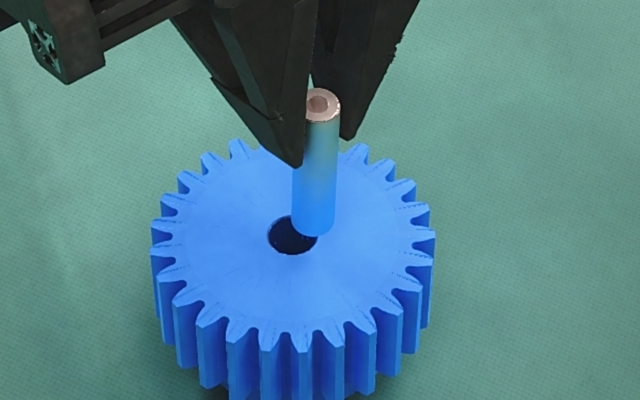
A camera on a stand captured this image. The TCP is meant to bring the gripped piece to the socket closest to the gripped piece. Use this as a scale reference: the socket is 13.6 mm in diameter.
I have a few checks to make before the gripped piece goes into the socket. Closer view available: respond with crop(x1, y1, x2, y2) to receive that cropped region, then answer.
crop(210, 100, 420, 310)
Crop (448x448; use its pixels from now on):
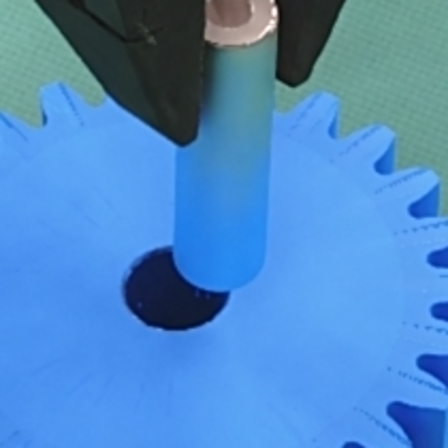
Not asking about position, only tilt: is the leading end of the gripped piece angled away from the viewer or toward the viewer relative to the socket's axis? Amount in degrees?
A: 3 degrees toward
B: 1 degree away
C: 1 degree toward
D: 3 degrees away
D
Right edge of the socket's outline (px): [227, 287]
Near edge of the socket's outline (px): [176, 328]
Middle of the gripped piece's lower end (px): [219, 256]
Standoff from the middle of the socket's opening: 10.9 mm
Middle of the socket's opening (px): [175, 288]
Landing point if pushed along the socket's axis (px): [219, 308]
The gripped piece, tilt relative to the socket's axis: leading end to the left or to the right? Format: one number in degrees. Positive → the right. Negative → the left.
-1
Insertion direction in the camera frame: [0.00, 0.64, 0.77]
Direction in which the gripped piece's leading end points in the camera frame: [-0.03, 0.60, 0.80]
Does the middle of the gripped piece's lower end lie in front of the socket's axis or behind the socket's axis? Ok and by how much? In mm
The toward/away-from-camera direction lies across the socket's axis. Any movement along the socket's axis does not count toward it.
3.5 mm in front
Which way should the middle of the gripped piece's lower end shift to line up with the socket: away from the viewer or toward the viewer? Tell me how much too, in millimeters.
3.5 mm away
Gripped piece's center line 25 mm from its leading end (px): [223, 137]
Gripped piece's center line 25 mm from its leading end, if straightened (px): [219, 130]
